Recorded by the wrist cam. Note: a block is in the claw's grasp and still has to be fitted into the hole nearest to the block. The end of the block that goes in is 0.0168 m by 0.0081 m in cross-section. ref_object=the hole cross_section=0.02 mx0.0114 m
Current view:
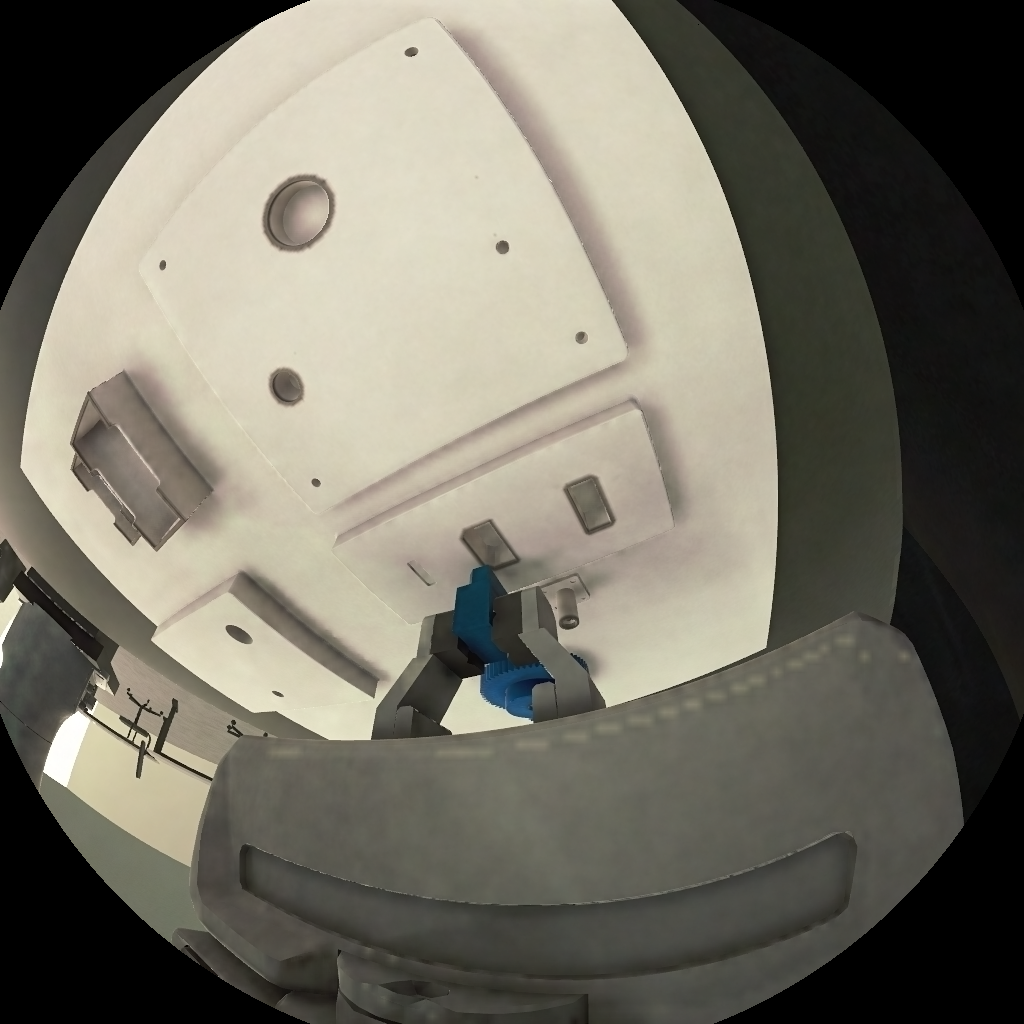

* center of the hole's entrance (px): (488, 547)
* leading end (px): (488, 582)
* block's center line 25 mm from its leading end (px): (486, 642)
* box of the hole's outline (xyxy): [463, 523, 515, 567]
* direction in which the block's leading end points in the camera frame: [-0.01, -0.61, 0.80]
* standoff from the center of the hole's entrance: 6.5 mm
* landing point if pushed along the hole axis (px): (488, 569)
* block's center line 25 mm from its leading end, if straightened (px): (487, 642)
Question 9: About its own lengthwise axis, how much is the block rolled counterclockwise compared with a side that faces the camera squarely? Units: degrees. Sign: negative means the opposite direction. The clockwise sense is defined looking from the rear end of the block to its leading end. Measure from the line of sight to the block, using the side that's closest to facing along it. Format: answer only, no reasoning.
+28
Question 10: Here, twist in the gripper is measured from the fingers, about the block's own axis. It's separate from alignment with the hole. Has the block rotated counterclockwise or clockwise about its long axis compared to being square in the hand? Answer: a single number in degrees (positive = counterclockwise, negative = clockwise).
0
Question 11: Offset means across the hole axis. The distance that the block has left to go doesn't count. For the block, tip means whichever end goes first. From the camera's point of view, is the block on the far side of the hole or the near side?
The far side
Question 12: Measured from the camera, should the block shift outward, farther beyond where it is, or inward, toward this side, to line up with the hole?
Inward
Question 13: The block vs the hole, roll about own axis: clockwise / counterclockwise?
clockwise
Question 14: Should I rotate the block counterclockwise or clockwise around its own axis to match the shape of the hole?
counterclockwise
